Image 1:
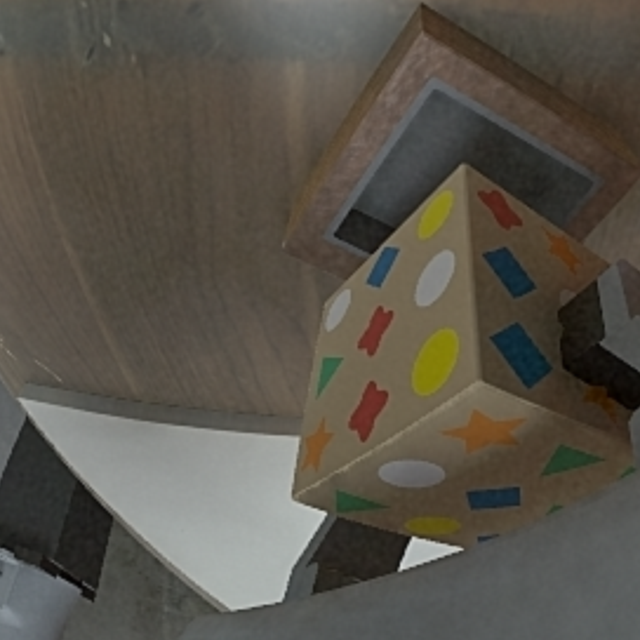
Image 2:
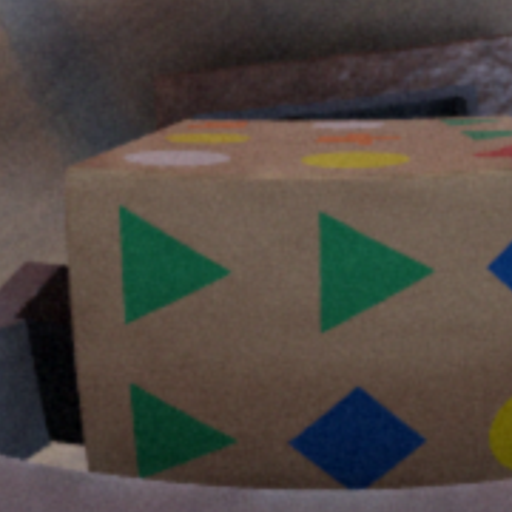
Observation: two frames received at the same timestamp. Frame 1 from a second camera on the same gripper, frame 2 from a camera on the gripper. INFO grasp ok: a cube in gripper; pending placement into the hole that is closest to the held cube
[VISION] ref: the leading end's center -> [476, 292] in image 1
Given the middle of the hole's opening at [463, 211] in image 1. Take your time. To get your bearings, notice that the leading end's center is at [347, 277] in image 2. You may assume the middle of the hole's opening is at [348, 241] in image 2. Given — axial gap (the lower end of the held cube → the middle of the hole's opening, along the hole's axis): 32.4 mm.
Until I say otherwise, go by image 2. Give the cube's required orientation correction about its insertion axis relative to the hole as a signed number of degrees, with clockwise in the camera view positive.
-6°
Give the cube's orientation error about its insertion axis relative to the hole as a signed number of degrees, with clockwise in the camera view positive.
6°
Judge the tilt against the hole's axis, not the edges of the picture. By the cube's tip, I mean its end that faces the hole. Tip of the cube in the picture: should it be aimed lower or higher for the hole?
lower
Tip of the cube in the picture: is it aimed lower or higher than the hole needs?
higher
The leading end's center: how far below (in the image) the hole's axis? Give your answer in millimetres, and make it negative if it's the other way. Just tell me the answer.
-1
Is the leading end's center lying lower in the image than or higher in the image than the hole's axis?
Higher
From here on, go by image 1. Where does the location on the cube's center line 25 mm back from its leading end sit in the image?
[483, 374]
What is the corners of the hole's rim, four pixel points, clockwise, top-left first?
[434, 87], [596, 182], [485, 303], [332, 236]
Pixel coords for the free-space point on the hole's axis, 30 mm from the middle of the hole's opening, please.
[474, 282]
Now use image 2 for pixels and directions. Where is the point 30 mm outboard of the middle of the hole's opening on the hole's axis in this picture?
[344, 279]
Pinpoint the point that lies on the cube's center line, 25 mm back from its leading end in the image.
[350, 333]
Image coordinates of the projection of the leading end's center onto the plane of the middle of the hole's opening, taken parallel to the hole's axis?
[350, 236]
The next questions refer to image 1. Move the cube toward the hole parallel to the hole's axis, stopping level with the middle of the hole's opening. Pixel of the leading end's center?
[464, 214]
